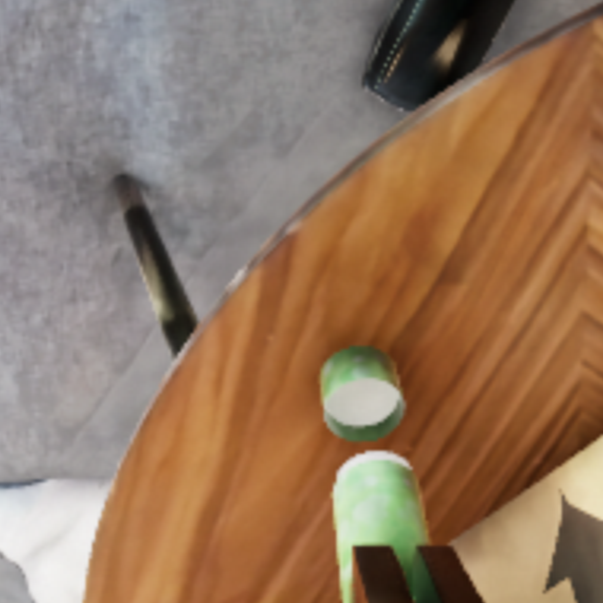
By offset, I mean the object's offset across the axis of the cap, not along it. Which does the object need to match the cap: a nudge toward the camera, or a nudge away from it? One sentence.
It needs a nudge toward the camera.
